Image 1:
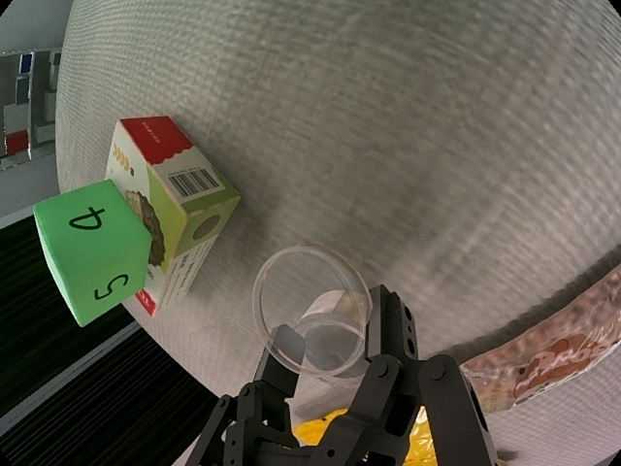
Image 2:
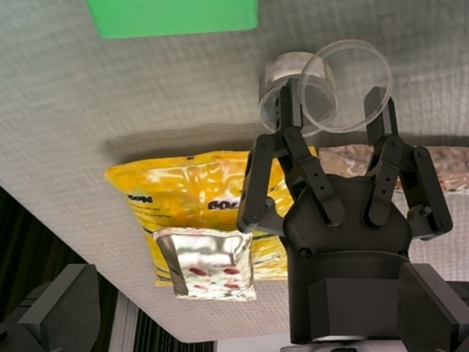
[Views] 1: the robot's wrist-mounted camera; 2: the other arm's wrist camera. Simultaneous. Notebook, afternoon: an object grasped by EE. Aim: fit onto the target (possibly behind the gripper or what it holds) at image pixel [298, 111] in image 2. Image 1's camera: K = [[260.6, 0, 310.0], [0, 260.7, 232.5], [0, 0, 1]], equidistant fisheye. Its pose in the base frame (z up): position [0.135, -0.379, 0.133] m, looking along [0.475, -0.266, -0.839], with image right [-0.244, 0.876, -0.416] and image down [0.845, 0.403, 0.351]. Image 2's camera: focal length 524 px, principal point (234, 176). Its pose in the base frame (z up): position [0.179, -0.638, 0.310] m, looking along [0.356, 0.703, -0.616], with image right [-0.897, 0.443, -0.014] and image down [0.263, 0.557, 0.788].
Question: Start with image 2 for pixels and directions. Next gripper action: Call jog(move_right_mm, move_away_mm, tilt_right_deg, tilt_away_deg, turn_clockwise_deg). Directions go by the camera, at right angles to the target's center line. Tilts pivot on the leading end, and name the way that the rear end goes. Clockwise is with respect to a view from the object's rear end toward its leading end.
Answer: jog(-33.1, 28.8, -12, 19, 0)
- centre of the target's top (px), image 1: (331, 358)
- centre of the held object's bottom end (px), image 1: (309, 311)
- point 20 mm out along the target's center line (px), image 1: (318, 383)
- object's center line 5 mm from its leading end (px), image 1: (303, 314)
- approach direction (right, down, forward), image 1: [0.42, -0.35, 0.84]
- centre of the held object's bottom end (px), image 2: (343, 86)
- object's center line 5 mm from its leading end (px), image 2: (346, 89)
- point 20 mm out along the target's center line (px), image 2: (299, 131)
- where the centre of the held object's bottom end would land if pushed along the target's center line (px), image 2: (341, 74)
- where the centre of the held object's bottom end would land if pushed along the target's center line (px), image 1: (319, 297)
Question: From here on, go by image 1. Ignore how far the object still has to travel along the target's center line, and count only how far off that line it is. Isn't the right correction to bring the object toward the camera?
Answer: No
